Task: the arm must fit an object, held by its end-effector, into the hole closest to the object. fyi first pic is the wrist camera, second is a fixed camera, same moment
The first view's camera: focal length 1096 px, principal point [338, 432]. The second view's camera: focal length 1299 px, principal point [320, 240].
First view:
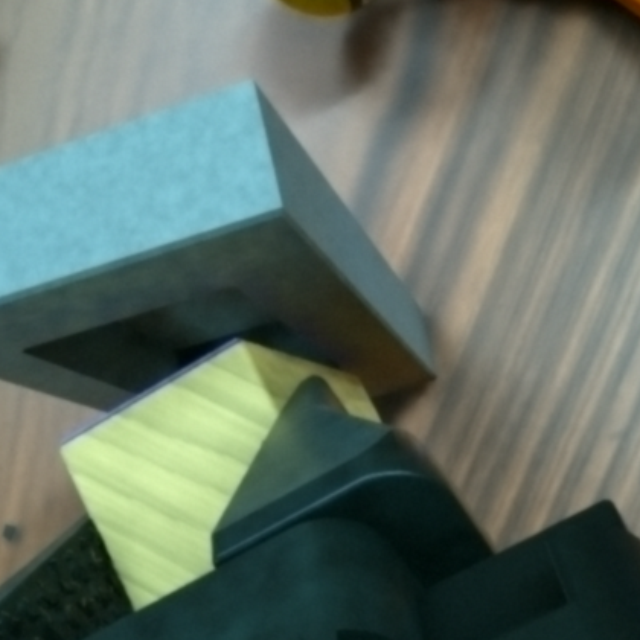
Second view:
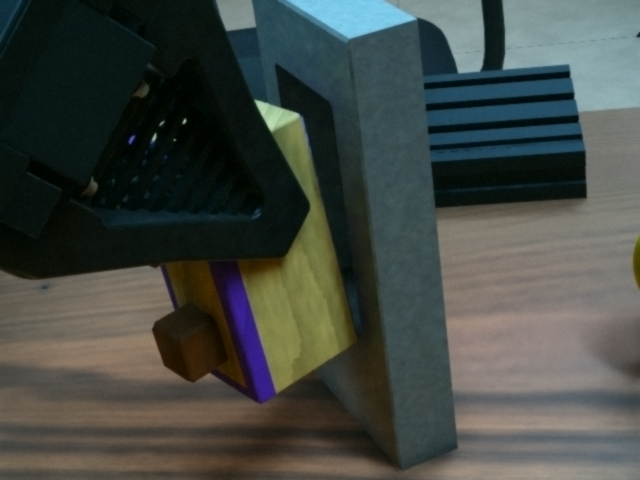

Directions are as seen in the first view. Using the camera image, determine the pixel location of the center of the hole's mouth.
[206, 361]

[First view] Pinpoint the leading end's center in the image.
[227, 402]

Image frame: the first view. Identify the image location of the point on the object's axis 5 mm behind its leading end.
[240, 428]

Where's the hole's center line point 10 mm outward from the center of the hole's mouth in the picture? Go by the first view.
[219, 419]

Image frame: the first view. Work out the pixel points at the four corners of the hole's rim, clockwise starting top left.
[18, 350], [233, 285], [345, 369], [189, 413]

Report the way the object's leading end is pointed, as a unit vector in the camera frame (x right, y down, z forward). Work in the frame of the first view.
[-0.45, -0.88, 0.15]

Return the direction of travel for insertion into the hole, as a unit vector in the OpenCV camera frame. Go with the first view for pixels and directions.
[-0.22, -0.96, 0.18]

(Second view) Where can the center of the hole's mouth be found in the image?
[318, 201]

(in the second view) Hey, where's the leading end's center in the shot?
[294, 216]

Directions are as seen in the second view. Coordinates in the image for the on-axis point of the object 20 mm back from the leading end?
[229, 253]

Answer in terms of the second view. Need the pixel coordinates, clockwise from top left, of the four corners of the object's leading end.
[226, 87], [303, 112], [361, 342], [287, 304]

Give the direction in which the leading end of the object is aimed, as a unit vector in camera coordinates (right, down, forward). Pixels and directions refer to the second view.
[0.77, -0.45, 0.46]

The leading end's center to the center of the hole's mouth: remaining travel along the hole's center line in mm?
7.5 mm

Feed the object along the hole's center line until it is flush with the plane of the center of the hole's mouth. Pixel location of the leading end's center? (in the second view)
[322, 207]

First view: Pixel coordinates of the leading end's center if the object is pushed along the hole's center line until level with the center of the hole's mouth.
[218, 359]

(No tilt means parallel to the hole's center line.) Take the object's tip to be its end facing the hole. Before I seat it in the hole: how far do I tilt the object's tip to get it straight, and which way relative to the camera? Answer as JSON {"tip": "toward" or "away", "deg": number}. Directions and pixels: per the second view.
{"tip": "toward", "deg": 10}

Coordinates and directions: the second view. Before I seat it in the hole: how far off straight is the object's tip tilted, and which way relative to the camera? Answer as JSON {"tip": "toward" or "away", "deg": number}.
{"tip": "away", "deg": 10}

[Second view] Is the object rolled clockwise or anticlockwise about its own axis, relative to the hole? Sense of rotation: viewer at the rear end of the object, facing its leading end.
anticlockwise

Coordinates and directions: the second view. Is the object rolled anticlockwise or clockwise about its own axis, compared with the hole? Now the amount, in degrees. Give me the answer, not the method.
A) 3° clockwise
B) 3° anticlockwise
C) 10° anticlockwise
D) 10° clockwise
B

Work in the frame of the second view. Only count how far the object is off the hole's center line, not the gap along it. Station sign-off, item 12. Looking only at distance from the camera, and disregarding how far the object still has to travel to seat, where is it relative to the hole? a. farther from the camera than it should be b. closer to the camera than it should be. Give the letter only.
b

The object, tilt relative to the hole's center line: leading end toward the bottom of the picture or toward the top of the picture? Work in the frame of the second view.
up
